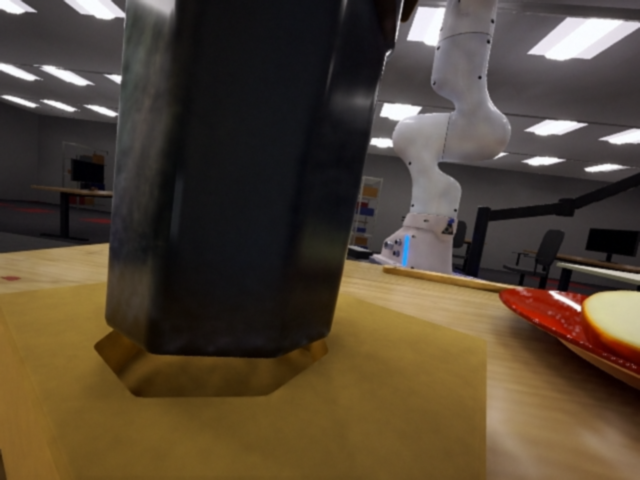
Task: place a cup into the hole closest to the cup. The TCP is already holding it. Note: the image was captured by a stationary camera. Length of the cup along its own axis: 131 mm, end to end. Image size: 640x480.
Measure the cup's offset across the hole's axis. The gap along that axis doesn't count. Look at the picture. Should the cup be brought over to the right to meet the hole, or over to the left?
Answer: left

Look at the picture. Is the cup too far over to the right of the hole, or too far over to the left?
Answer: right

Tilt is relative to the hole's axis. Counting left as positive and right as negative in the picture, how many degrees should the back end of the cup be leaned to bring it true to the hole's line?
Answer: 2°

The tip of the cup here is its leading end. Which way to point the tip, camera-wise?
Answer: Away from the camera.

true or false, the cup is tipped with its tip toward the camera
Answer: true

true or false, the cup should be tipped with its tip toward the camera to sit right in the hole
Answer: false

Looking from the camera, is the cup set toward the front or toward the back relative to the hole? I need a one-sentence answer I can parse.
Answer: It is set toward the front.

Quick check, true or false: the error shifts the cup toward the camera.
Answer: True

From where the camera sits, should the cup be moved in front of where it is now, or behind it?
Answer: behind
